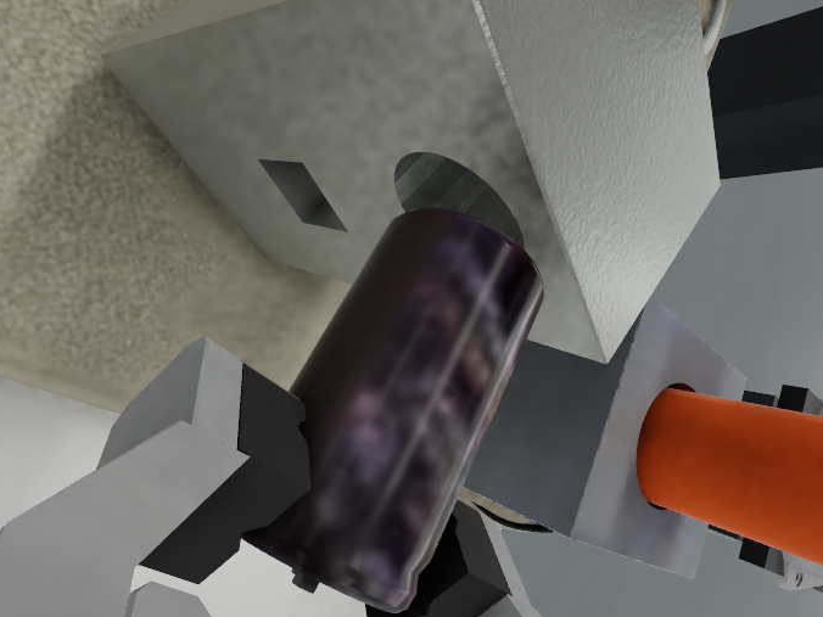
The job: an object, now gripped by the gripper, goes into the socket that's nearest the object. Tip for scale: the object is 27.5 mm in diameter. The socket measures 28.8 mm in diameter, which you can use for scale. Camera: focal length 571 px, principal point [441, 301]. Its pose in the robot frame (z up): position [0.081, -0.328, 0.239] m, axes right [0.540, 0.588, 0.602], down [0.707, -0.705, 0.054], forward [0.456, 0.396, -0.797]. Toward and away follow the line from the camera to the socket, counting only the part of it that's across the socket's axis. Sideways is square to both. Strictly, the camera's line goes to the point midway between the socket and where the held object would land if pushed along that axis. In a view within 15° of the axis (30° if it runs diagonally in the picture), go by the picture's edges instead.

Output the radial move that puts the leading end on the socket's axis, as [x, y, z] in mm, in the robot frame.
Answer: [-1.5, 0.0, -10.4]

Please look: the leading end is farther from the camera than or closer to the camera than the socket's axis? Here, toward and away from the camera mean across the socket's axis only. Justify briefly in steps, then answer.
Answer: Leading end at [467, 259], socket at [456, 218]
Gap along the axis ≈ 9.5 mm
Pushed straight in, it lands at [499, 221]
Its miss has a component of 26.2 px closer to the camera
Scale that way ≈ 3.04 px/mm
Offset = 26.2 / 3.04 = 8.6 mm
So: closer

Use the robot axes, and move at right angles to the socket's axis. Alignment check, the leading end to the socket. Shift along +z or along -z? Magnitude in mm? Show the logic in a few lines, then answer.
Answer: Move right ≈ -6.1 mm, along [0.89, 0.00, 0.45]
Move farther from the camera ≈ 8.6 mm, along [0.45, 0.00, -0.89]
z: -6.1 × 0.45 + 8.6 × -0.89 = -10.4 mm
So: 10.4 mm -z

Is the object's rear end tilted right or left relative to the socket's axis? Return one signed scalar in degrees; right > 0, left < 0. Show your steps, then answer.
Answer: Leading end at [467, 259]
50 mm back along its center line: [309, 567]
If it were straight, that would be at [244, 523]
The difference has a component of 77.3 px right
At about 7.79 px/mm, that's 77.3 / 7.79 = 9.9 mm
Its rear end leans asin(9.9 / 50) = 11° that way, so its leading end points left
So: 11

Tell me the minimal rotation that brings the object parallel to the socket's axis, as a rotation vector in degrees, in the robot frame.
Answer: [6, 0, -10]

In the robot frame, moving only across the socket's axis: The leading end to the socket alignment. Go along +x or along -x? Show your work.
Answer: Move right ≈ -6.1 mm, along [0.89, 0.00, 0.45]
Move farther from the camera ≈ 8.6 mm, along [0.45, 0.00, -0.89]
x: -6.1 × 0.89 + 8.6 × 0.45 = -1.6 mm
So: -x

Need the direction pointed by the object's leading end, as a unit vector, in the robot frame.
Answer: [-0.17, 0.98, -0.10]
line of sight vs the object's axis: 62 degrees
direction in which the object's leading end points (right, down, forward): [0.42, -0.82, 0.39]
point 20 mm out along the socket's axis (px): [387, 295]
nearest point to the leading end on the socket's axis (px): [425, 253]
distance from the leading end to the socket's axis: 10.5 mm
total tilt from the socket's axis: 11 degrees
